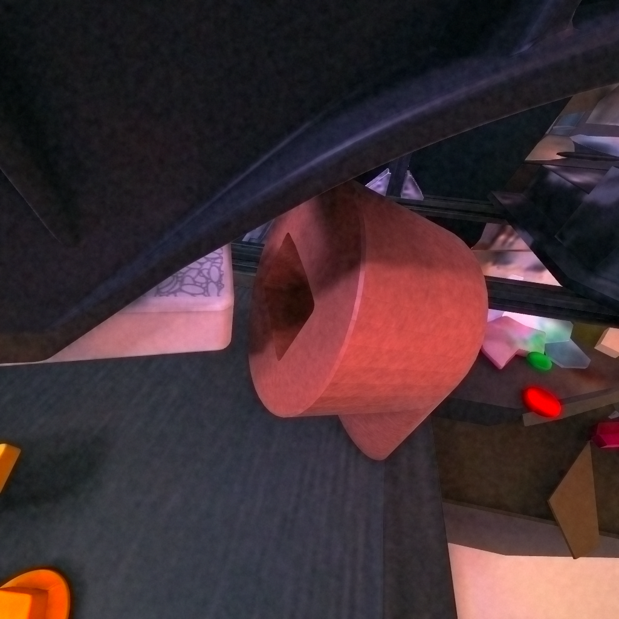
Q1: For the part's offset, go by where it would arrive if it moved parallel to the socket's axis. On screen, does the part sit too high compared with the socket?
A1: Yes
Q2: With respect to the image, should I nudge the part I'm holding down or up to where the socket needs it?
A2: down
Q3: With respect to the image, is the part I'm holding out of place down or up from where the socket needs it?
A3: up
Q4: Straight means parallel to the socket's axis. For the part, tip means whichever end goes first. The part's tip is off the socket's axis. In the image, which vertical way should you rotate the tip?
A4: Down
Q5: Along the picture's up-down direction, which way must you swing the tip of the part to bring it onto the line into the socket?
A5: Downward
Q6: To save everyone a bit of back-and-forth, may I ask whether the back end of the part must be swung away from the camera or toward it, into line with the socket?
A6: Toward
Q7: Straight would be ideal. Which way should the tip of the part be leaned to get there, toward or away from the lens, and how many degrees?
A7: Away from the lens, 7.1°
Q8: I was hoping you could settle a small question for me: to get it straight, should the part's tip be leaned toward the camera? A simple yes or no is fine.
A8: No
